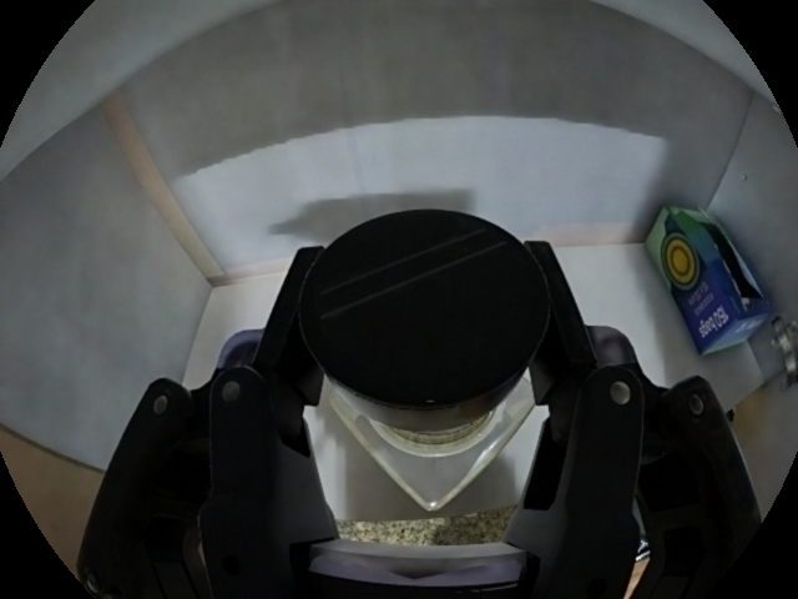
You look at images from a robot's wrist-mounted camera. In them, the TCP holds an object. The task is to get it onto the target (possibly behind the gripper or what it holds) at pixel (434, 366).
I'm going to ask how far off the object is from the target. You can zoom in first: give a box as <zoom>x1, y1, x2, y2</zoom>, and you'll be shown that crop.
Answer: <zoom>250, 160, 610, 520</zoom>
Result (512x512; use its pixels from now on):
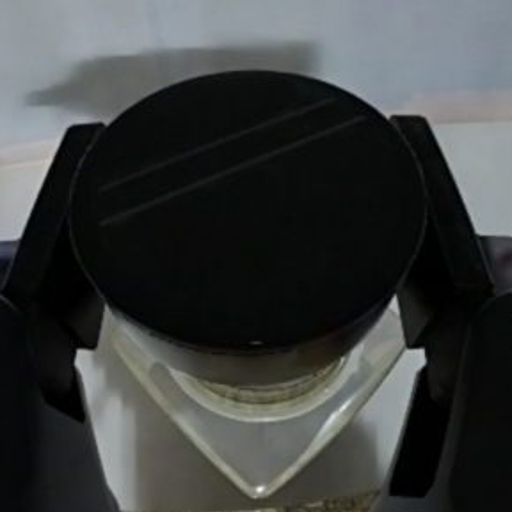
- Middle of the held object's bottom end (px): (249, 240)
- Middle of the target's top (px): (261, 292)
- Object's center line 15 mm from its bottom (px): (246, 185)
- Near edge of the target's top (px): (263, 397)
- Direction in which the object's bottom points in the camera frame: [0.10, 0.64, 0.76]
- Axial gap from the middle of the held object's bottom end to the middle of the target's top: 24 mm
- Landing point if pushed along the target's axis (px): (251, 293)
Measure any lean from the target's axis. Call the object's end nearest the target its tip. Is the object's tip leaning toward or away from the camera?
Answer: It's leaning toward the camera.
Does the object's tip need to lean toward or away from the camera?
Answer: It needs to lean away from the camera.
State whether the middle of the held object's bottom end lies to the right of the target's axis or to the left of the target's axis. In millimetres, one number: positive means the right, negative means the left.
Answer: -2
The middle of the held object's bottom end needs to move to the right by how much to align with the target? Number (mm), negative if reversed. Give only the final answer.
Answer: +2
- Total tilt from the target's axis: 3 deg
